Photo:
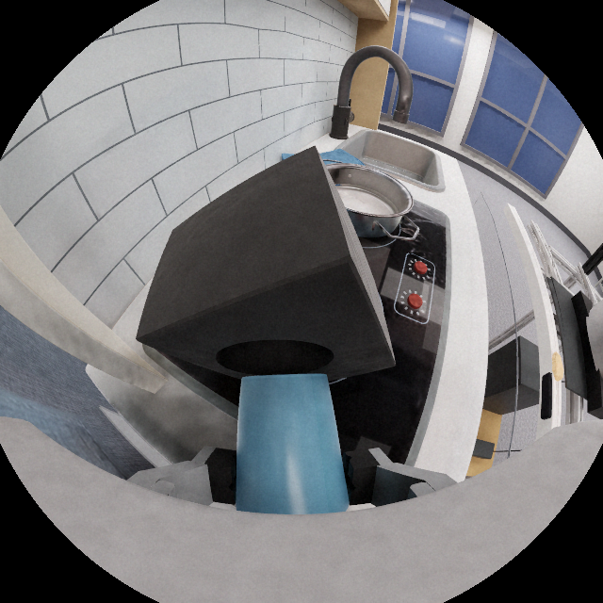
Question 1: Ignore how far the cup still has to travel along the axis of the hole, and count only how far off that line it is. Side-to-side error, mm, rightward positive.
3.2 mm
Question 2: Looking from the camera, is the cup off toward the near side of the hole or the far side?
Far side
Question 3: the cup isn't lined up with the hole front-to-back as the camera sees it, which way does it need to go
forward, toward the camera
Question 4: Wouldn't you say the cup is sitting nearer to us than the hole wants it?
No
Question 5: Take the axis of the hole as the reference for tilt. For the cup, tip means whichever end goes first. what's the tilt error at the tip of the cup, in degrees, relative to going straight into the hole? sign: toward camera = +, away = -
+10°
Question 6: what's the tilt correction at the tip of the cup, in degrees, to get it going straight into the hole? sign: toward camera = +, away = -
-10°
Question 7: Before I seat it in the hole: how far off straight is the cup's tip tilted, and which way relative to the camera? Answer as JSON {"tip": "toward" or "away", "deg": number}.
{"tip": "toward", "deg": 10}
